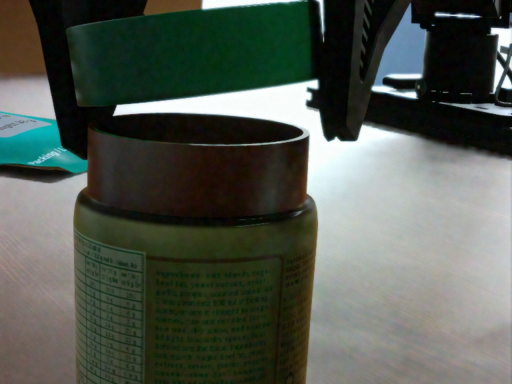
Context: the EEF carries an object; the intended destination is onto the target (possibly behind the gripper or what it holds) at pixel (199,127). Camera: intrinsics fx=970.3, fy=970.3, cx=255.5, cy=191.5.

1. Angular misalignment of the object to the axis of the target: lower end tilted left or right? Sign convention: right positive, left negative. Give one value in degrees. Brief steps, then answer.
Lower end at [202, 91]
20 mm back along its center line: [193, 15]
If it were straight, that would be at [205, 14]
The difference has a component of 11.5 px left
At about 3.81 px/mm, that's 11.5 / 3.81 = 3.0 mm
Its tail end leans asin(3.0 / 20) = 9° that way, so its lower end points right
Final answer: 9
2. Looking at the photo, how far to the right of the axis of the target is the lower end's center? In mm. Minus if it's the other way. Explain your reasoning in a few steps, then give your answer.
Lower end at [202, 91], target at [199, 127]
Gap along the axis ≈ 9.6 mm
Pushed straight on, it lands at [201, 126]
Its miss has a component of 2.0 px right
Scale that way ≈ 3.74 px/mm
Offset = 2.0 / 3.74 = 0.5 mm
Final answer: 0.5
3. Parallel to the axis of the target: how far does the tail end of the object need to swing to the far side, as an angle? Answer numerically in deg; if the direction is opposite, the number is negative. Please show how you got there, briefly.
If it were straight, the object would be seen about 84° from end-on
It's seen about 88° from end-on
Its tail end leans 88 - 84 = 4° to the far side, so its lower end points to the near side
Final answer: -4
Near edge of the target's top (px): [198, 145]
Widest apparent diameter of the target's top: 222 px
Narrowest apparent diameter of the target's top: 32 px
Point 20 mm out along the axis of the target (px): [202, 52]
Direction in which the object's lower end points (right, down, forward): [0.11, 0.98, 0.15]
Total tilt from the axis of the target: 10 deg
